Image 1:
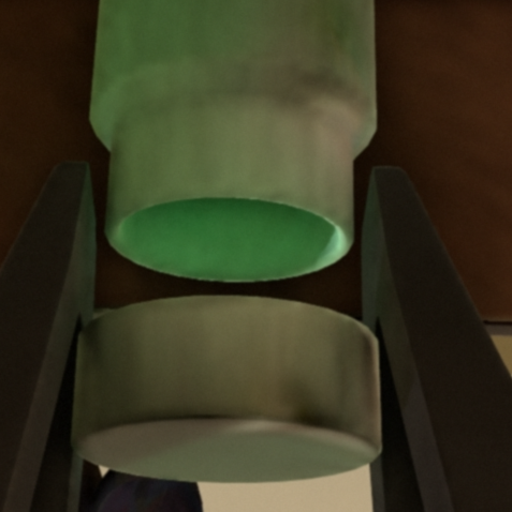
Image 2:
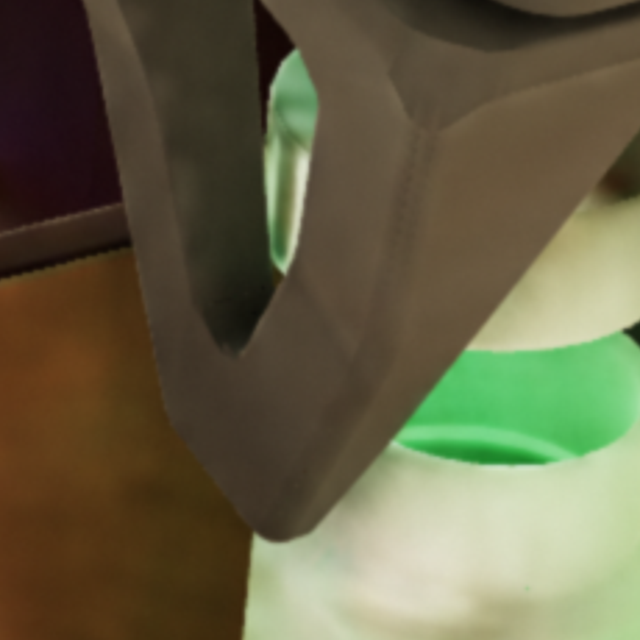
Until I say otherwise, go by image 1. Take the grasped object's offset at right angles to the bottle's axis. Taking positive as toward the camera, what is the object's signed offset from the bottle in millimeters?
-3 mm

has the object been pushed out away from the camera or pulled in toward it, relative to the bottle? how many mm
pushed out away from the camera, 3 mm

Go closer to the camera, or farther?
Closer.
